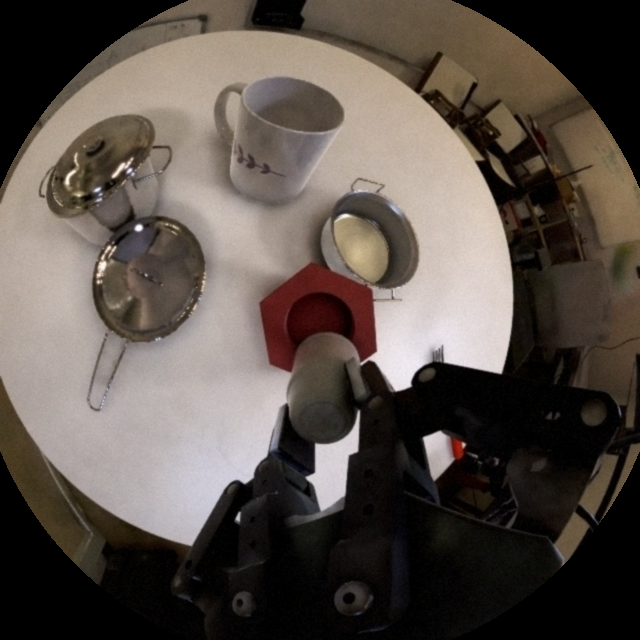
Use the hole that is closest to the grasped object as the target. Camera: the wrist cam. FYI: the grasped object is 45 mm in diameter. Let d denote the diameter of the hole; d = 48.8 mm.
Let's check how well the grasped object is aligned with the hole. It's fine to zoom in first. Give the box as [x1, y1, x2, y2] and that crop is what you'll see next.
[190, 240, 440, 490]
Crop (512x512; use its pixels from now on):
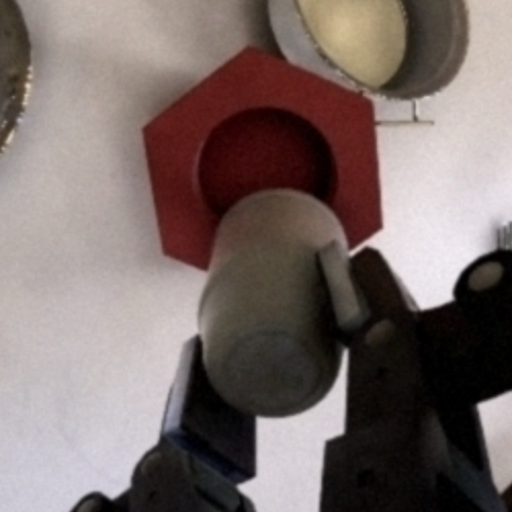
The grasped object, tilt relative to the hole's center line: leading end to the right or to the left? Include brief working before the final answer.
Leading end at (280, 252)
50 mm back along its center line: (275, 323)
If it were straight, that would be at (288, 326)
The difference has a component of 12.9 px to the left
At about 4.18 px/mm, that's 12.9 / 4.18 = 3.1 mm
Its rear end leans asin(3.1 / 50) = 4° that way, so its leading end points to the right
Final answer: right
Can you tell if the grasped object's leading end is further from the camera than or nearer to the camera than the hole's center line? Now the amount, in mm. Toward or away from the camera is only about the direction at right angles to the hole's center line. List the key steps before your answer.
Leading end at (280, 252), hole at (265, 180)
Gap along the axis ≈ 5.5 mm
Pushed straight in, it lands at (279, 247)
Its miss has a component of 68.1 px further from the camera
Scale that way ≈ 2.82 px/mm
Offset = 68.1 / 2.82 = 24.1 mm
Final answer: further, 24.1 mm
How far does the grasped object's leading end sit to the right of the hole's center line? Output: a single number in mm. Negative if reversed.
2.7
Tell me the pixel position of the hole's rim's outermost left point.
(193, 186)
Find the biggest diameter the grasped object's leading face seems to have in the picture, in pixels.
133 px
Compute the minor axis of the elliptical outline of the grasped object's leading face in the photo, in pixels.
124 px
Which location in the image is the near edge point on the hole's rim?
(258, 107)
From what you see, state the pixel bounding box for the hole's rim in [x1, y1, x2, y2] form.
[192, 107, 337, 248]
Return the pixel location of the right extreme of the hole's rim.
(337, 173)
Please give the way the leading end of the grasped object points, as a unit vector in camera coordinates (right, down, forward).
[0.05, -0.16, 0.99]
